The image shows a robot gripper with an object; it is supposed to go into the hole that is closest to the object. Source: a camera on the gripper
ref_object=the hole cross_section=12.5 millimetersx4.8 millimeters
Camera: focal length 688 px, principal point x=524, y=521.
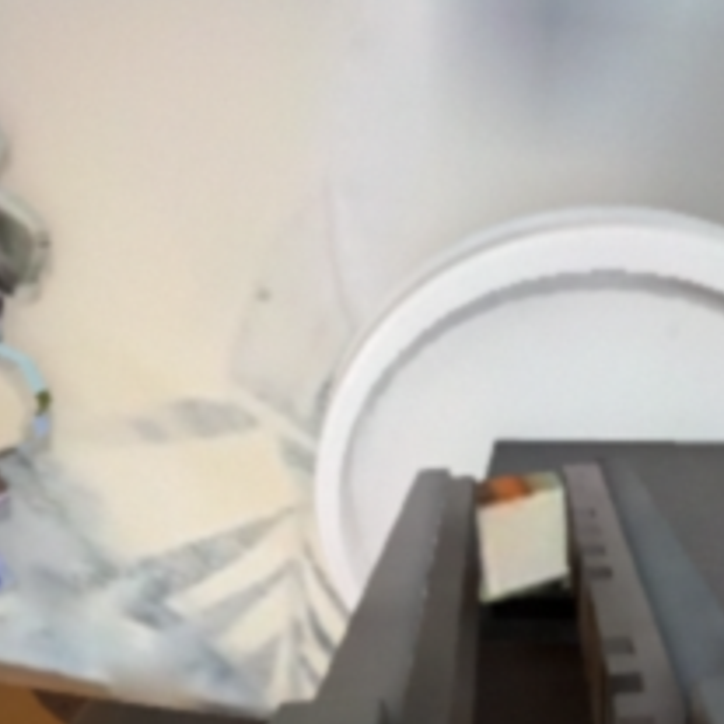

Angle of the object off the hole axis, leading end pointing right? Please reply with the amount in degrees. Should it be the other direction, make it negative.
0

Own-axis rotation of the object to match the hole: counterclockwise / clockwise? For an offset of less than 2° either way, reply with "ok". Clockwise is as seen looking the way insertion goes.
clockwise

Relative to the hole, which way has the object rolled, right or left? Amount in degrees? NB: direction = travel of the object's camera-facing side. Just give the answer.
20° right

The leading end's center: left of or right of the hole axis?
left

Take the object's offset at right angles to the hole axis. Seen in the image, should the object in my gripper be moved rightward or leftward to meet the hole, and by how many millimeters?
Rightward, 2 mm

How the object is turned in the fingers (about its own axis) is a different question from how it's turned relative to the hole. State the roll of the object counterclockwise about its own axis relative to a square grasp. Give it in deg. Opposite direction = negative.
+15
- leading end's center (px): x=524, y=585
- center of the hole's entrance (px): x=538, y=607
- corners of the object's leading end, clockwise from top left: x=474, y=584, x=563, y=569, x=574, y=586, x=482, y=602
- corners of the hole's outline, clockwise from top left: x=491, y=595, x=586, y=598, x=587, y=620, x=487, y=617
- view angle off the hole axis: 54°
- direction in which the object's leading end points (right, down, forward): [0.01, 0.88, 0.48]
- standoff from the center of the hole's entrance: 4 mm
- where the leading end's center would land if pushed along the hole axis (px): x=524, y=610
